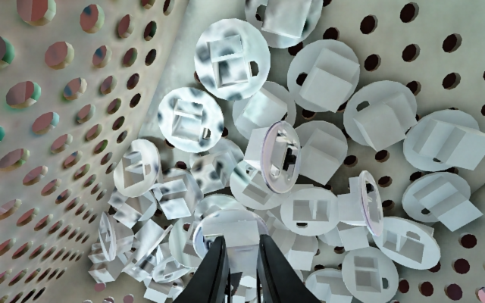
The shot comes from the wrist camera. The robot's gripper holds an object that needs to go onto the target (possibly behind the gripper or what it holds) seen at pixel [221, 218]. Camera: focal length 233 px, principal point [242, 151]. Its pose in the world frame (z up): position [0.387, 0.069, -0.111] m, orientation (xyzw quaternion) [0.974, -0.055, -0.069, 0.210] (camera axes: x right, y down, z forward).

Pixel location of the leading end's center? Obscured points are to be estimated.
[231, 236]

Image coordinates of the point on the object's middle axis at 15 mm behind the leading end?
[233, 264]

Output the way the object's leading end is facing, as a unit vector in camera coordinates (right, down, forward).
[-0.10, -0.39, 0.91]

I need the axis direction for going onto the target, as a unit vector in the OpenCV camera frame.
[0.11, -0.42, 0.90]

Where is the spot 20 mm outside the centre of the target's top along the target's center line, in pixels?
[214, 244]

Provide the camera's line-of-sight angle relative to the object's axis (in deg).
43

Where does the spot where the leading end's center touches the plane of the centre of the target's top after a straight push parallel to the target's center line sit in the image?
[239, 197]

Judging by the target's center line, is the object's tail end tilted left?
no

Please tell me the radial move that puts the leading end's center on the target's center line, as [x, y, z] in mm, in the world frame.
[-12.8, -14.2, 0.0]

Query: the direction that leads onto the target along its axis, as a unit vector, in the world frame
[0.00, 0.00, -1.00]

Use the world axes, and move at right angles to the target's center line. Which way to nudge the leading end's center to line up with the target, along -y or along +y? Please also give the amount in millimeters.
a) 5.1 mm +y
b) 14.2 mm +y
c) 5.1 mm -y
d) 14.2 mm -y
d

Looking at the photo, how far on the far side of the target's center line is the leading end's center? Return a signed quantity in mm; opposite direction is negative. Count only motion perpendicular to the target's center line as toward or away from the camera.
-17.8

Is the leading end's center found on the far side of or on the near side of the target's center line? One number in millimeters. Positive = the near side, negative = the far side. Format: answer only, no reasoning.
17.8
